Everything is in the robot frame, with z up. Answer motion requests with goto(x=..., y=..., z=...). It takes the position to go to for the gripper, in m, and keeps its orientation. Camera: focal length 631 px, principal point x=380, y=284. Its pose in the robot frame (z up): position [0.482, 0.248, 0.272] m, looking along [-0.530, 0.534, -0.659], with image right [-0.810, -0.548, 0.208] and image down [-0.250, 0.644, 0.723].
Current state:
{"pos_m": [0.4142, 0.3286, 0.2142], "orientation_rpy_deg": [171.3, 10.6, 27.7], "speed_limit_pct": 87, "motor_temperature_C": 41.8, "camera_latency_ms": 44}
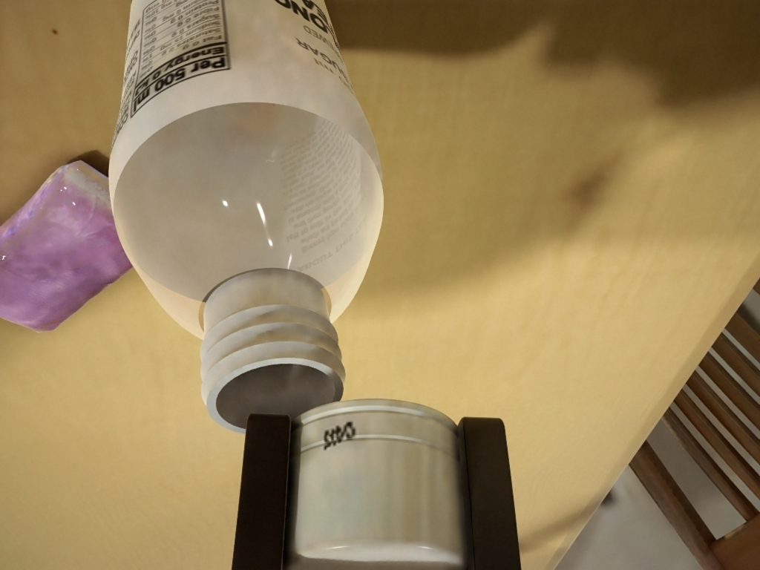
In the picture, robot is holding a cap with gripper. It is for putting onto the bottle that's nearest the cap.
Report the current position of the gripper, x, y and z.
[0.4142, 0.3286, 0.2142]
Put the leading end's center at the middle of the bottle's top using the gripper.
goto(x=0.4300, y=0.3340, z=0.2052)
